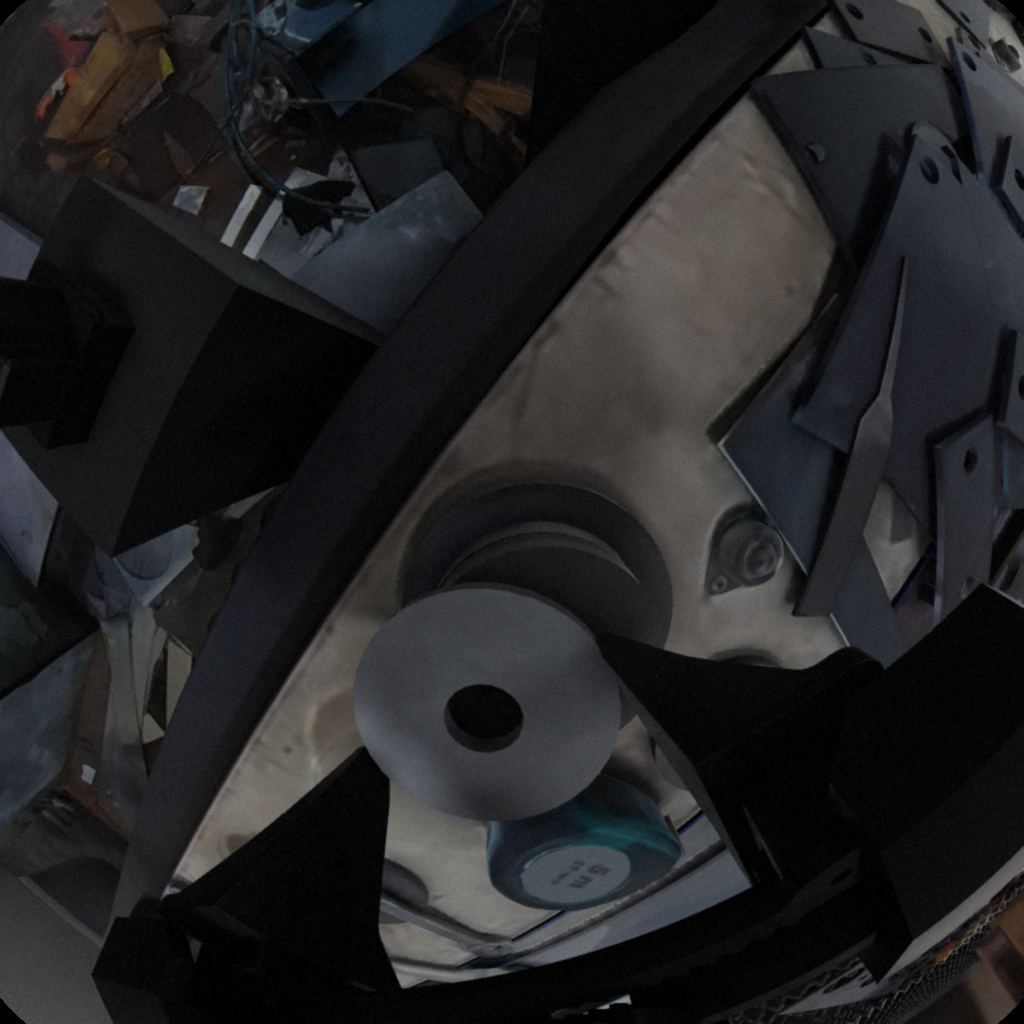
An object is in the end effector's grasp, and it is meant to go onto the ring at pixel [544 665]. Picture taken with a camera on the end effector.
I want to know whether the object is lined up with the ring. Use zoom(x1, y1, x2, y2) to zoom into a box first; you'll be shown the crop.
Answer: zoom(230, 370, 850, 990)
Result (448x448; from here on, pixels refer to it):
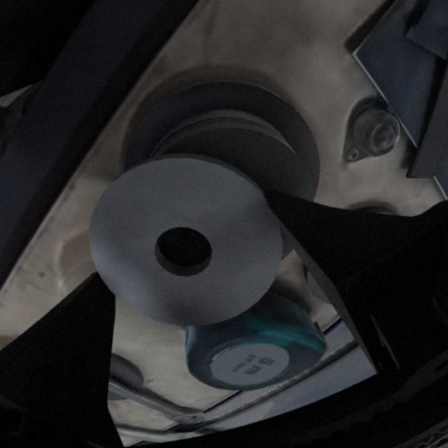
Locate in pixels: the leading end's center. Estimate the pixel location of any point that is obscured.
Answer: (185,243)
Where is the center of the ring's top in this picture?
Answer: (227,213)
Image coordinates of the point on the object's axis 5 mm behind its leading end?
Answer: (183,249)
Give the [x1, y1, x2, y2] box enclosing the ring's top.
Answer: [137, 128, 314, 280]
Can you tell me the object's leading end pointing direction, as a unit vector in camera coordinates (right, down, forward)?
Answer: [0.05, -0.08, 1.00]
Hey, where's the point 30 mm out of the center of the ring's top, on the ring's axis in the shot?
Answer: (234,257)
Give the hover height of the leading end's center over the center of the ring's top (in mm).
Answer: 10.3 mm
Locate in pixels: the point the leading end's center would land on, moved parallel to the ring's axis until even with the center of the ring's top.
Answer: (185,229)
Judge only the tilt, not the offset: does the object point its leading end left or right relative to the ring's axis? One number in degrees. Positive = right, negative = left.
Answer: 4
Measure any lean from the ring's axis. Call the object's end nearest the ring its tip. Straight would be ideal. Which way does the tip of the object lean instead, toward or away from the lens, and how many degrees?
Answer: Away from the lens, 8°
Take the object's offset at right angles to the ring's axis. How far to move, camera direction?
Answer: 6.9 mm toward the camera.
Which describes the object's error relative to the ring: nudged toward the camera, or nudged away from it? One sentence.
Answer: It's nudged away from the camera.
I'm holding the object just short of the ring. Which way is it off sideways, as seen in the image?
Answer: Left.
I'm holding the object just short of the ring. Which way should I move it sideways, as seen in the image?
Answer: Right.
